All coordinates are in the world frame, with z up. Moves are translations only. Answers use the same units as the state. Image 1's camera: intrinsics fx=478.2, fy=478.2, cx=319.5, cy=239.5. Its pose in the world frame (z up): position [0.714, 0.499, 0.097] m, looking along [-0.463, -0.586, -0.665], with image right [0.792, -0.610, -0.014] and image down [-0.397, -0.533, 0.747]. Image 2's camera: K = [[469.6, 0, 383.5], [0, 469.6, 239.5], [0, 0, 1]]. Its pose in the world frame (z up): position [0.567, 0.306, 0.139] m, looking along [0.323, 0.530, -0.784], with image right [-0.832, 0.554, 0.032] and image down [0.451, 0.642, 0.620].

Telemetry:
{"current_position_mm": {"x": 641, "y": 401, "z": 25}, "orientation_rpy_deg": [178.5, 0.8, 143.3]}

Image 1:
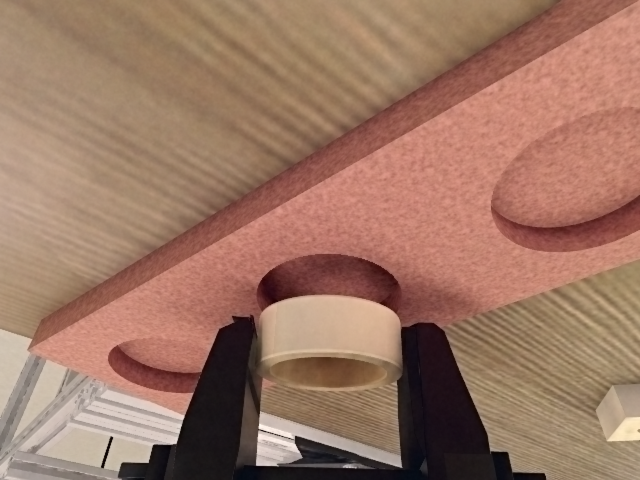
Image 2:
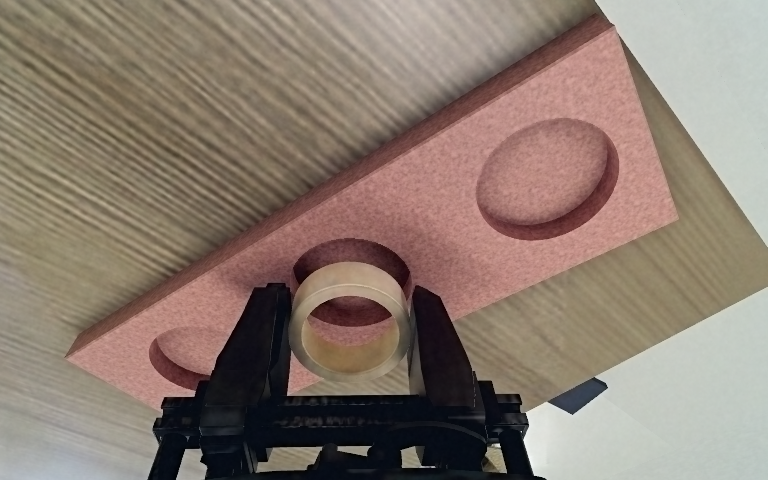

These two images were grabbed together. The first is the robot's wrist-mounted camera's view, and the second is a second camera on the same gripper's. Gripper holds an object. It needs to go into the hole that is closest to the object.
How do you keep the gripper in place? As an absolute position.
{"x": 641, "y": 401, "z": 25}
